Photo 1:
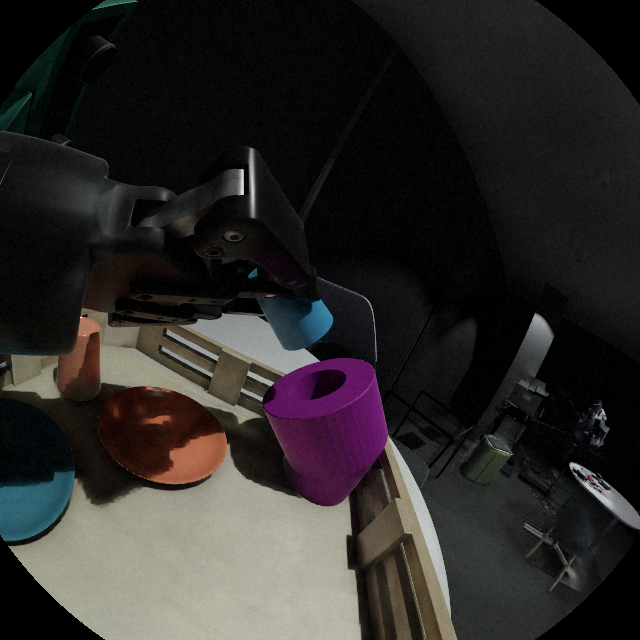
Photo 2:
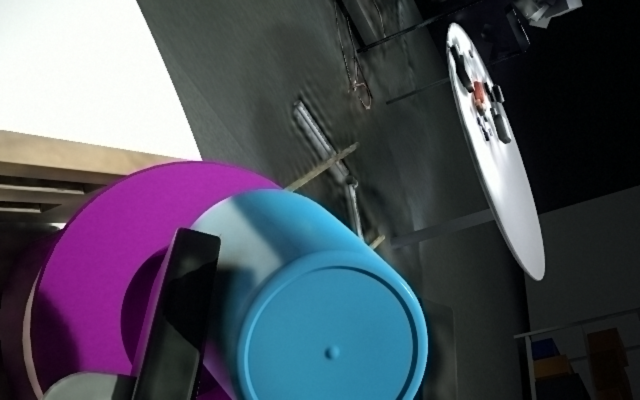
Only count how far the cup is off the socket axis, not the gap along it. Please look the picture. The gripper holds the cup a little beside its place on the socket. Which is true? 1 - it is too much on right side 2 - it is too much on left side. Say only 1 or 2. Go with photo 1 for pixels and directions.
1
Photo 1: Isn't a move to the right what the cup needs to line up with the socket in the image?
No
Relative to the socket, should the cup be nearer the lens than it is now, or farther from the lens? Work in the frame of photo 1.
Nearer
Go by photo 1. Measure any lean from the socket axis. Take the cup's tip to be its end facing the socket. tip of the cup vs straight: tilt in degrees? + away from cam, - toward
+13°
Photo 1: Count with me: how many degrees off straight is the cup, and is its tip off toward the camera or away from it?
13 degrees, away from the camera.
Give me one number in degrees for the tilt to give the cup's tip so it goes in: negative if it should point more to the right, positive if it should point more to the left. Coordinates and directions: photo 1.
+14°
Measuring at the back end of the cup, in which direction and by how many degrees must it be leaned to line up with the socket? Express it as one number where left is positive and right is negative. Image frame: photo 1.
-14°
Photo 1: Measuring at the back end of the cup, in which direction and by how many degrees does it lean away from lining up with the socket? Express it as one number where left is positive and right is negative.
+14°
